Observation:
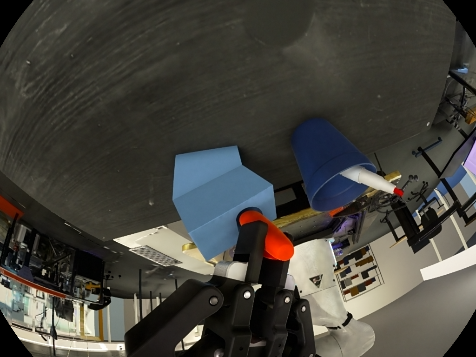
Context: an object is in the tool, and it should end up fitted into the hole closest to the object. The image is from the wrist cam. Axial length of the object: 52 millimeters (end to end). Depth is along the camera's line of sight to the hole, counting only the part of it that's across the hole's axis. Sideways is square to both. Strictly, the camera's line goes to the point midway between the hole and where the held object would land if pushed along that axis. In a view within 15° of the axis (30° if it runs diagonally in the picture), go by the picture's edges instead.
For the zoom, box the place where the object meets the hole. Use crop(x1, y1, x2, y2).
crop(220, 170, 340, 290)
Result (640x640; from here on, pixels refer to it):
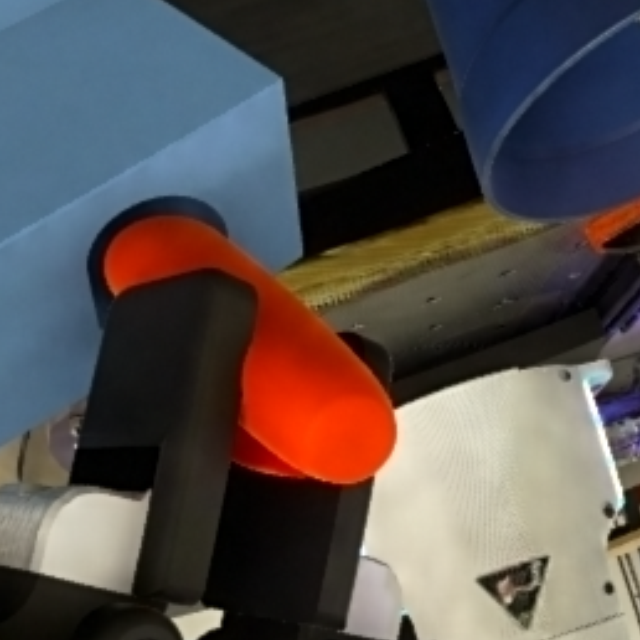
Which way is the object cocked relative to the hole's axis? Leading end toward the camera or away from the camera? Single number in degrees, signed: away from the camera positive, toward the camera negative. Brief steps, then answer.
If it were straight, the object would be seen about 52° from end-on
It's seen about 33° from end-on
Its back end leans 52 - 33 = 19° toward the camera, so its leading end points away from the camera
So: 19
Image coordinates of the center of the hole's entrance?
[157, 259]
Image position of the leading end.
[169, 273]
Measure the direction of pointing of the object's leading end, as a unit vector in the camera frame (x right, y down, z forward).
[-0.32, -0.17, 0.93]
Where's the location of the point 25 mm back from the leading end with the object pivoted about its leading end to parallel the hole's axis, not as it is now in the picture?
[274, 375]
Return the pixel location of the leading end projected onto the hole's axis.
[172, 273]
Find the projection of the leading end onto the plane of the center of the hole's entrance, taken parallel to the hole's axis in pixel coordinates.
[155, 259]
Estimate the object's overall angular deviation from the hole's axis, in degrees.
19
